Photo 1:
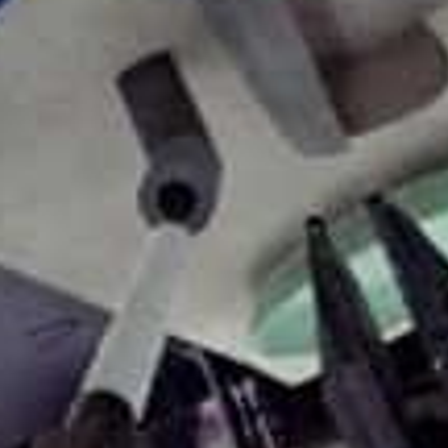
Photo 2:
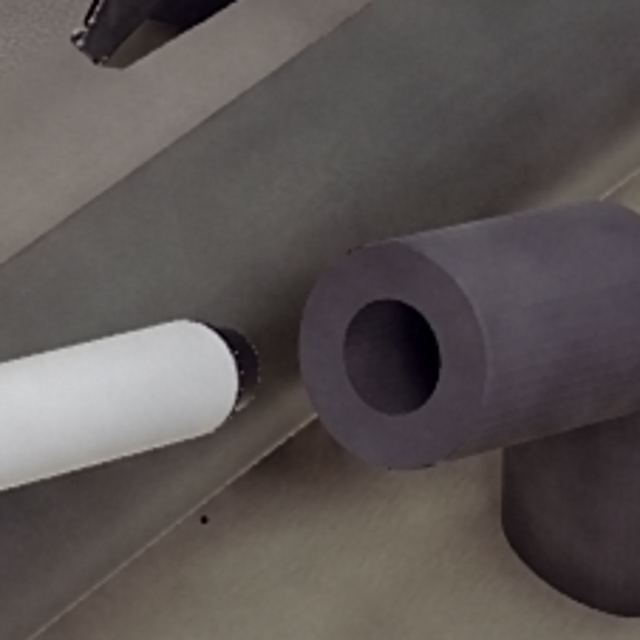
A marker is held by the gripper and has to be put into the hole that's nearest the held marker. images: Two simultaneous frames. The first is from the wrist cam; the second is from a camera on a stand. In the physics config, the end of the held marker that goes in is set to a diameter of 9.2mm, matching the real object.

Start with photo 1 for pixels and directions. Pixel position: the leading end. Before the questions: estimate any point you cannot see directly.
(174, 234)
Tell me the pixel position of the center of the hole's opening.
(176, 200)
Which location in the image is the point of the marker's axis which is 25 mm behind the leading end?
(156, 282)
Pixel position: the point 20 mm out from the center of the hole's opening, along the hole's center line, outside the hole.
(167, 224)
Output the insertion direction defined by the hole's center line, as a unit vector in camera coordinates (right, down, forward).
[0.18, -0.06, 0.98]
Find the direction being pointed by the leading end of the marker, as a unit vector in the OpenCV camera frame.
[0.21, -0.14, 0.97]
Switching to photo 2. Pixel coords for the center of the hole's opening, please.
(391, 357)
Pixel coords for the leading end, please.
(223, 369)
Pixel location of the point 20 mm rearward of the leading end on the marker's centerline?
(89, 403)
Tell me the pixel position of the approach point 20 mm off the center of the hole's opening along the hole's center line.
(251, 390)
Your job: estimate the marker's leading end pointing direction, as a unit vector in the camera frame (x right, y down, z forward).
[0.52, -0.14, 0.84]
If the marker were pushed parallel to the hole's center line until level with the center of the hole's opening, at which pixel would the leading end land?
(389, 330)
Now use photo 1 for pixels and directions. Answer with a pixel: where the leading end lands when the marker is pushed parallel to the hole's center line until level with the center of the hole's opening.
(184, 204)
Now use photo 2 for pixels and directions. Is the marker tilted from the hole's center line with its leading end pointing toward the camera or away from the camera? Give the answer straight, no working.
Away
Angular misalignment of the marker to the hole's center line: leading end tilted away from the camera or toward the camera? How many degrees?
Away, 5°
